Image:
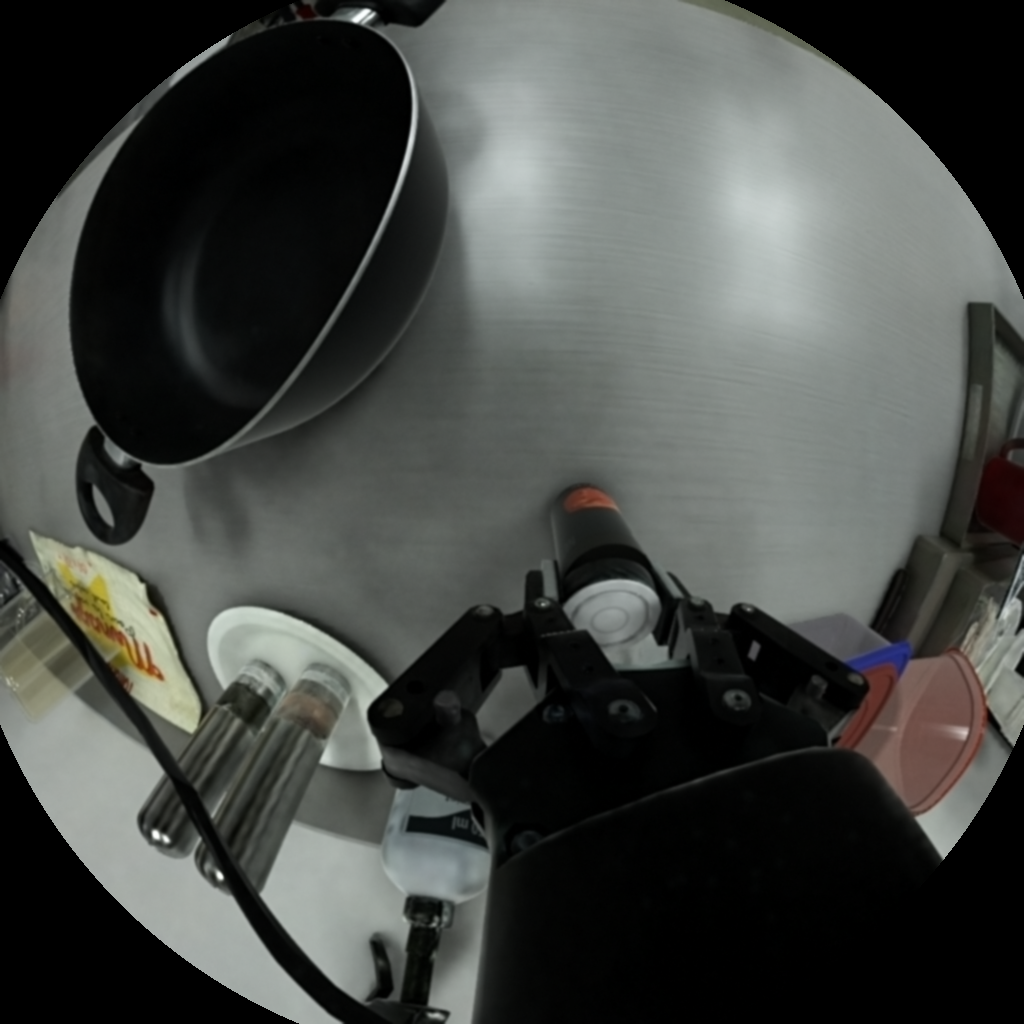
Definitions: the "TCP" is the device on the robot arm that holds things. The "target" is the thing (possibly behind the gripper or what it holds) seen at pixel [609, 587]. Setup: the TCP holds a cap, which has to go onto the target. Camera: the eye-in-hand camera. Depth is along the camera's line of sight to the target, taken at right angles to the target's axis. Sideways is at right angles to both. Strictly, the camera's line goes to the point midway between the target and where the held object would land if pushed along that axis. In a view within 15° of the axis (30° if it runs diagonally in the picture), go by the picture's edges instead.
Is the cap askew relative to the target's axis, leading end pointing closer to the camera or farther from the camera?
Closer
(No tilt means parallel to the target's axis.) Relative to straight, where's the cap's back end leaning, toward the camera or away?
It's leaning away from the camera.
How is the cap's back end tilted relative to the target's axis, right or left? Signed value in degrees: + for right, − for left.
-4
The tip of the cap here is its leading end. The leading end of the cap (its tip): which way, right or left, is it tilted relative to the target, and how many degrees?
Right, 4°
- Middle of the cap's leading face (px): (605, 597)
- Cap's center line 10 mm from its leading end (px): (608, 615)
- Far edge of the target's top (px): (620, 622)
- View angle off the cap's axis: 45 deg
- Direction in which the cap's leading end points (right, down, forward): [0.04, -0.51, 0.86]
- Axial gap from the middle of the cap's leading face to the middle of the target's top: 0.0066 m
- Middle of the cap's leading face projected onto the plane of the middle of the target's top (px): (602, 588)
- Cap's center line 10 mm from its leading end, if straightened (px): (609, 611)
